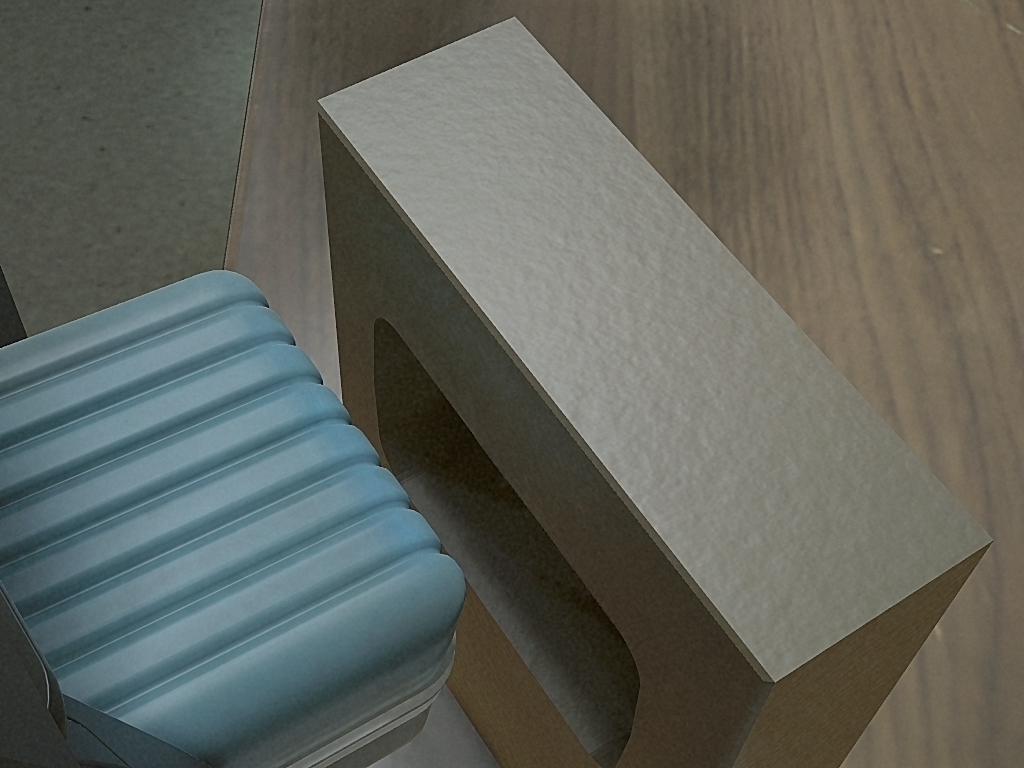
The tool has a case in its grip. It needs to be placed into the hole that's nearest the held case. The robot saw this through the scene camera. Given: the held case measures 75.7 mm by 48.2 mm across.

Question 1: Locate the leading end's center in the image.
x=352, y=486
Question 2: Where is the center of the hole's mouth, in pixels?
x=493, y=545
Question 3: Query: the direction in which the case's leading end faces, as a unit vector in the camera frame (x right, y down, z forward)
[0.81, -0.37, 0.46]
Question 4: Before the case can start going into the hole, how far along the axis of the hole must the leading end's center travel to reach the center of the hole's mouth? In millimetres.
16.0 mm
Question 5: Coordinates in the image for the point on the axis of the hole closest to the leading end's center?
x=410, y=592
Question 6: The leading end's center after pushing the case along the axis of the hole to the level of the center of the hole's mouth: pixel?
x=436, y=442
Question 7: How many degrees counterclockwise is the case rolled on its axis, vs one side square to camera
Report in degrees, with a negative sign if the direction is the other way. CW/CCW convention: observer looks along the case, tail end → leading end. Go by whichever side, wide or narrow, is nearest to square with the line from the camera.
27
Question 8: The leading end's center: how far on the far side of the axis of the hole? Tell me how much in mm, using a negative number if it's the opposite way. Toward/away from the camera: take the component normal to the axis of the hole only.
0.6
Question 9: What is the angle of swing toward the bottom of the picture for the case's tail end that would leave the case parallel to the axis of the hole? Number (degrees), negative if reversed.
2
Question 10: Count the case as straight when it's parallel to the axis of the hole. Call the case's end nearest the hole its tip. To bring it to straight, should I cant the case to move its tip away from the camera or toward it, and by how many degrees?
Tip toward the camera, 8°
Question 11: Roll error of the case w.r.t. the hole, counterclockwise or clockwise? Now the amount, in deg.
1° clockwise
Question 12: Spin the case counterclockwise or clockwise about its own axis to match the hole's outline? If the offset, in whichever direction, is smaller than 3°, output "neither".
neither
